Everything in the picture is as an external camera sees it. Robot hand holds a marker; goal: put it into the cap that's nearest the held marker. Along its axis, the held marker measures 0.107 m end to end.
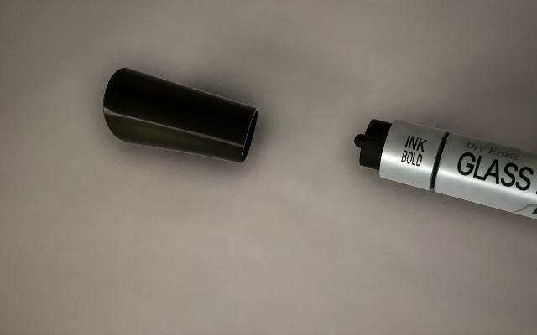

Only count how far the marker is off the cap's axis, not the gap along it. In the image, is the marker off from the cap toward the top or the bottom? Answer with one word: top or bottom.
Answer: top

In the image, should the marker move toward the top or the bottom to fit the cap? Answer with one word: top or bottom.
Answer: bottom

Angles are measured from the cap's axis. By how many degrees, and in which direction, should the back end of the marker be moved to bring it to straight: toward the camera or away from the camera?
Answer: 15°, away from the camera

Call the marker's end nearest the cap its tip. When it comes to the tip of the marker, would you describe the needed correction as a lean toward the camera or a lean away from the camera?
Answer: Toward

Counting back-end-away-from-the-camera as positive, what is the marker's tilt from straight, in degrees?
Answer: -15 degrees
